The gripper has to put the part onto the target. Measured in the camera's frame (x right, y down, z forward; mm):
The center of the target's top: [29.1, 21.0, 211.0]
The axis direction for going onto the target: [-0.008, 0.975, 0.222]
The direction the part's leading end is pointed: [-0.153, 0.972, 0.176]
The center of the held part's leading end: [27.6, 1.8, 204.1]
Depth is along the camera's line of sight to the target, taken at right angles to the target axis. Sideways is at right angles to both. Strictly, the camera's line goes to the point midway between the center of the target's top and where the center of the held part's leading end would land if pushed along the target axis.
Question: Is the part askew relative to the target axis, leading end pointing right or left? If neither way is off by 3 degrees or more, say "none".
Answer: Left
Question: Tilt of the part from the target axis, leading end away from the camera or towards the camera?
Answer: Towards
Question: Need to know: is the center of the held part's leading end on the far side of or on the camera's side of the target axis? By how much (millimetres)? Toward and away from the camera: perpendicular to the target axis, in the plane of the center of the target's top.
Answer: Camera's side, 2.7 mm
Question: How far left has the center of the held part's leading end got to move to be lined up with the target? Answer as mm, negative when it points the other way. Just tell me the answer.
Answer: -1.4
